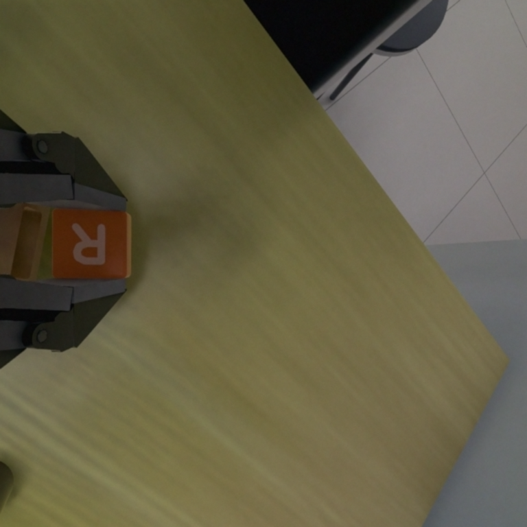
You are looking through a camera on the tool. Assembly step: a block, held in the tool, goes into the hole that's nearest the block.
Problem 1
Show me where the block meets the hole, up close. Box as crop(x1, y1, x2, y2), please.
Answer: crop(0, 120, 200, 320)
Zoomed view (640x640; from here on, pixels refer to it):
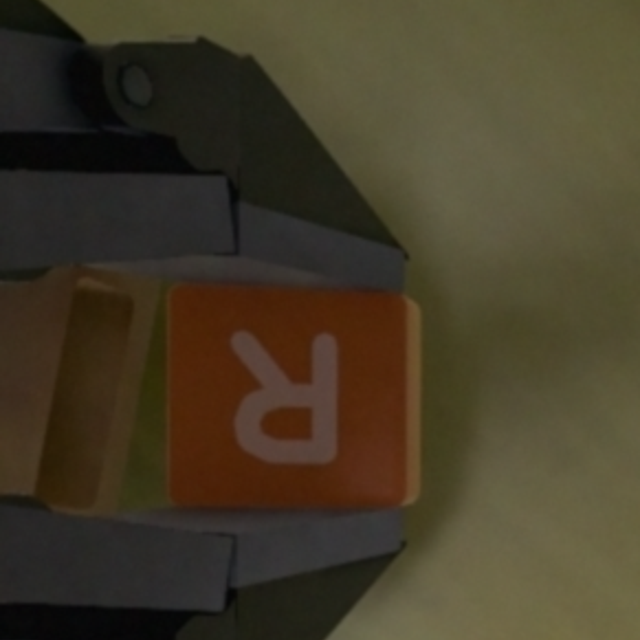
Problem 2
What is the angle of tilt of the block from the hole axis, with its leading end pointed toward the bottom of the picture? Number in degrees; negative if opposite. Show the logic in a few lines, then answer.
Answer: Leading end at (182, 397)
30 mm back along its center line: (406, 401)
If it were straight, that would be at (399, 430)
The difference has a component of 30.3 px toward the top of the picture
At about 6.83 px/mm, that's 30.3 / 6.83 = 4.4 mm
Its rear end leans asin(4.4 / 30) = 8° that way, so its leading end points toward the bottom of the picture
Answer: 8
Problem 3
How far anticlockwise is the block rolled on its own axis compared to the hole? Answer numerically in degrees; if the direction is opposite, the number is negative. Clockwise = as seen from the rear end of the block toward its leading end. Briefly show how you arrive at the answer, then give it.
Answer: Across its leading end, its midline runs from (182, 505) to (182, 288)
Matched to the hole, that would run from (179, 505) to (185, 289)
So it's rolled about 4° anticlockwise
Answer: 4
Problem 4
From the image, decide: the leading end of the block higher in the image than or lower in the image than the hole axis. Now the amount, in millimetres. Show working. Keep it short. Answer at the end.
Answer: Leading end at (182, 397), hole at (86, 397)
Gap along the axis ≈ 12.8 mm
Pushed straight in, it lands at (86, 382)
Its miss has a component of 14.5 px toward the top of the picture
Scale that way ≈ 7.11 px/mm
Offset = 14.5 / 7.11 = 2.0 mm
Answer: higher, 2.0 mm
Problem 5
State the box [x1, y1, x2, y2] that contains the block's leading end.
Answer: [162, 281, 200, 508]
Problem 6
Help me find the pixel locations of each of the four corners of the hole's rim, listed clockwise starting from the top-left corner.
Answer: (77, 273), (136, 296), (94, 510), (29, 510)
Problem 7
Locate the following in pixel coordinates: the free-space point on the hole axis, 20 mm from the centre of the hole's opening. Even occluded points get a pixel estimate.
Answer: (234, 419)
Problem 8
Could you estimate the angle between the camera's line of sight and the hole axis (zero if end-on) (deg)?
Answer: 62°
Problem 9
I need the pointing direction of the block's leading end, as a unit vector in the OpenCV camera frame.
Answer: [-0.98, -0.01, -0.21]
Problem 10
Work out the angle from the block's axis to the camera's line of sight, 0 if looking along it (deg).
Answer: 71°
